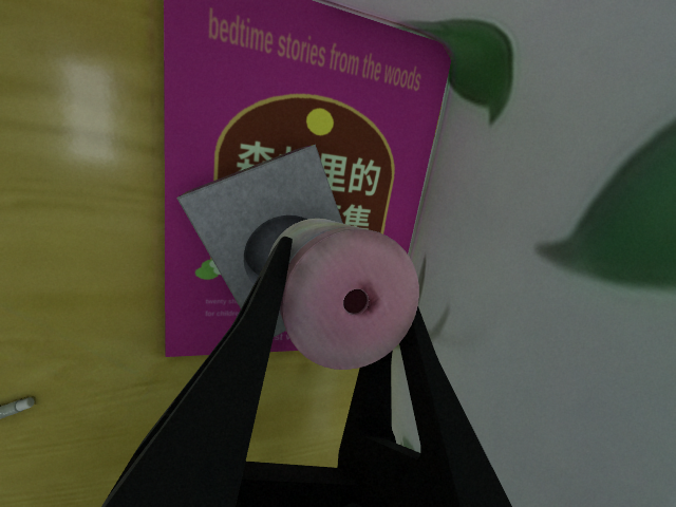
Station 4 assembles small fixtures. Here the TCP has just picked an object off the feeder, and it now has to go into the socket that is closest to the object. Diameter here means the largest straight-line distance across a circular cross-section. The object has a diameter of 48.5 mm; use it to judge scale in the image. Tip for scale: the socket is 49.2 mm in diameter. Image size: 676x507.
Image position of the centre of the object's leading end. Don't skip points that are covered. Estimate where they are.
(316,267)

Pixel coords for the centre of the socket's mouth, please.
(288,258)

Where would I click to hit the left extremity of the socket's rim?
(243,262)

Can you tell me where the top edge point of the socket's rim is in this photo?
(286,215)

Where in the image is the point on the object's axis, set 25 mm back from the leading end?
(330,279)

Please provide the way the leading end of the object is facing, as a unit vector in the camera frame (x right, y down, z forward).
[-0.30, -0.16, 0.94]

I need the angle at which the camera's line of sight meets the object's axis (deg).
18

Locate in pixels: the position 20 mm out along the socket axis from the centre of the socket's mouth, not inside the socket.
(295,269)

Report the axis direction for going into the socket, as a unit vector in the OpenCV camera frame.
[-0.32, -0.29, 0.90]

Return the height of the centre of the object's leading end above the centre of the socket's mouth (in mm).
25

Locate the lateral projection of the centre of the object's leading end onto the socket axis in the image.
(297,273)

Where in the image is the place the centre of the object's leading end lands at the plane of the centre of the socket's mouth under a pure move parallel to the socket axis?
(305,252)

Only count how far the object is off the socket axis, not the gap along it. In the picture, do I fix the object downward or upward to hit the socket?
Fix it downward in the picture.

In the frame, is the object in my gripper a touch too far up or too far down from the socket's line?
up

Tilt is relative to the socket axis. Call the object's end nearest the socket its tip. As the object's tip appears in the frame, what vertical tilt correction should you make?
Tip tilted up

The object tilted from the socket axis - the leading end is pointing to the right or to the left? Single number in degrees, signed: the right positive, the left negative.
1
